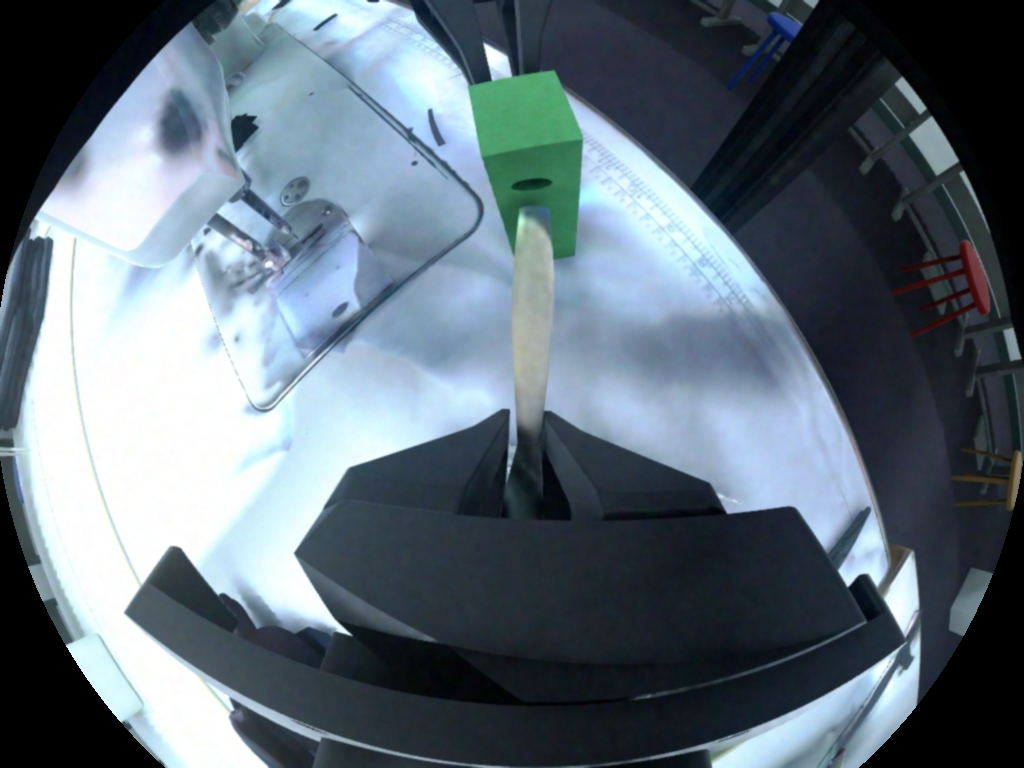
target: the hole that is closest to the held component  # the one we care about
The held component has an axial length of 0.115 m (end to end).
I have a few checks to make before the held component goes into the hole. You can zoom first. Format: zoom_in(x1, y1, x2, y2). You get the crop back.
zoom_in(460, 140, 630, 310)
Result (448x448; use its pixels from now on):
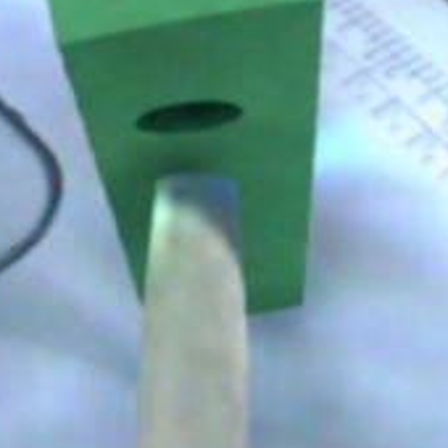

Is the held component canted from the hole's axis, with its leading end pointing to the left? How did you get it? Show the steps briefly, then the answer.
Leading end at (196, 182)
30 mm back along its center line: (192, 397)
If it were straight, that would be at (244, 393)
The difference has a component of 51.4 px to the left
At about 8.48 px/mm, that's 51.4 / 8.48 = 6.1 mm
Its back end leans asin(6.1 / 30) = 12° that way, so its leading end points to the right
=> no

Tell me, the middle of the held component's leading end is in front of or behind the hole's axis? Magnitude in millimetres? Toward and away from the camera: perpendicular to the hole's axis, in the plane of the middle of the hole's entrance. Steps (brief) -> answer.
Leading end at (196, 182), hole at (189, 117)
Gap along the axis ≈ 5.3 mm
Pushed straight in, it lands at (188, 150)
Its miss has a component of 31.7 px away from the viewer
Scale that way ≈ 4.35 px/mm
Offset = 31.7 / 4.35 = 7.3 mm
=> 7.3 mm behind

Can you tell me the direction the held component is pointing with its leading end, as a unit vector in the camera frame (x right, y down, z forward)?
[0.03, -1.00, 0.07]

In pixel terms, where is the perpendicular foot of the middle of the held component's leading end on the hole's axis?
(197, 150)
